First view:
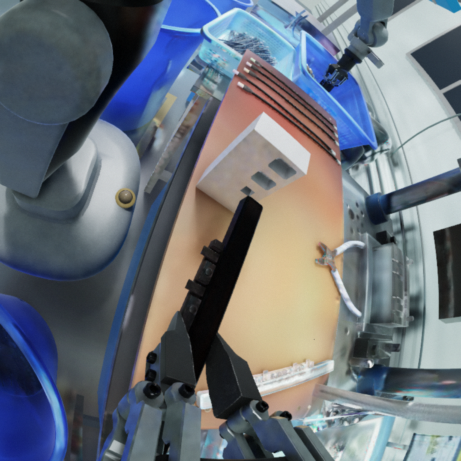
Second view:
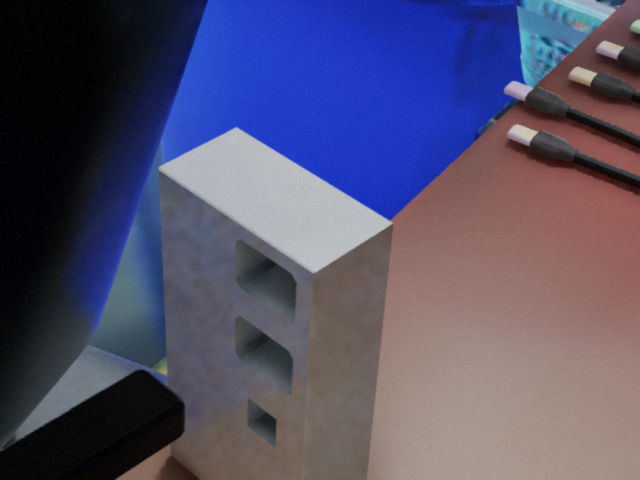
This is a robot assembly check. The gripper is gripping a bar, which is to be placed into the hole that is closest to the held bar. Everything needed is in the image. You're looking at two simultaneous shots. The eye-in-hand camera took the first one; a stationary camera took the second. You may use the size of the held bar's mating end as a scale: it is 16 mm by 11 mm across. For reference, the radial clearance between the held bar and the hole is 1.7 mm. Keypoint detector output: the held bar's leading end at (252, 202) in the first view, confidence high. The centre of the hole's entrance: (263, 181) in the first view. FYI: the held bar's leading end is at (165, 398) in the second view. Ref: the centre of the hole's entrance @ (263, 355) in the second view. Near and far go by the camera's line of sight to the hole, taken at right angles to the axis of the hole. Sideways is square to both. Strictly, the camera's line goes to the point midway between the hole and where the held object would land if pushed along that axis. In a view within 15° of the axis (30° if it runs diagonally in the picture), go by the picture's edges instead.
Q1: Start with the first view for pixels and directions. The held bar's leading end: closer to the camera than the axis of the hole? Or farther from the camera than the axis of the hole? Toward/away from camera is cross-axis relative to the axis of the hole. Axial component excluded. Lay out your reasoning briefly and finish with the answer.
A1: The first view: leading end at (252, 202), hole at (263, 181)
The second view: leading end at (165, 398), hole at (263, 355)
Let g be the gap along the axis, d the offset away from the first view's camera, and s the offset to the right in the first view
s ≈ -2.0 mm
In the first view it looks 17.9 mm out along the axis: 0.75 g + 0.66 d = 17.9
In the second view it looks -4.0 mm across the axis (down is positive): 0.88 d + 0.48 s = -4.0
Solving: g = 26.9 mm, d = -3.5 mm
So: Closer
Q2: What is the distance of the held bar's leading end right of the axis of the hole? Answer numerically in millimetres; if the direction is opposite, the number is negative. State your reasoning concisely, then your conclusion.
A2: Leading end at (252, 202), hole at (263, 181)
Gap along the axis ≈ 27.0 mm
Pushed straight in, it lands at (262, 177)
Its miss has a component of 2.4 px left
Scale that way ≈ 1.23 px/mm
Offset = 2.4 / 1.23 = 2.0 mm
So: -2.0
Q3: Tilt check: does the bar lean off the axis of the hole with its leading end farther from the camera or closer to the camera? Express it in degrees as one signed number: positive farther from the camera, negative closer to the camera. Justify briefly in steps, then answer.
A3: If it were straight, the bar would be seen about 54° from end-on
It's seen about 53° from end-on
Its rear end leans 54 - 53 = 1° closer to the camera, so its leading end points farther from the camera
So: 1
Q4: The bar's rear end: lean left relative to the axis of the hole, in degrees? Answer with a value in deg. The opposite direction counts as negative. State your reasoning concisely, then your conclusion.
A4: Leading end at (252, 202)
50 mm back along its center line: (229, 261)
If it were straight, that would be at (228, 261)
The difference has a component of 0.3 px right
At about 1.57 px/mm, that's 0.3 / 1.57 = 0.2 mm
Its rear end leans asin(0.2 / 50) = 0° that way
So: 0
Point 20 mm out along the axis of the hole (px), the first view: (256, 199)
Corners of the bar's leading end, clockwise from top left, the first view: (240, 199), (249, 193), (264, 205), (255, 210)
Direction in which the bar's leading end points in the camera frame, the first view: [0.34, -0.81, 0.48]
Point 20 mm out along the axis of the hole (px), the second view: (199, 397)
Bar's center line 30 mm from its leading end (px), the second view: (55, 467)
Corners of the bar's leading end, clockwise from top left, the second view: (143, 362), (188, 399), (187, 434), (144, 396)
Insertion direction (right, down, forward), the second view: [0.70, -0.43, 0.58]
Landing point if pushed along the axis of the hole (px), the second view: (253, 341)
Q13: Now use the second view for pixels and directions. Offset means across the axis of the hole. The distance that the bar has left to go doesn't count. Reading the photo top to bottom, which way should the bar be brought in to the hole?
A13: Toward the bottom
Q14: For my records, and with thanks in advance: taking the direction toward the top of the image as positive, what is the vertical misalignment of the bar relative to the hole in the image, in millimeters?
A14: +4.0 mm
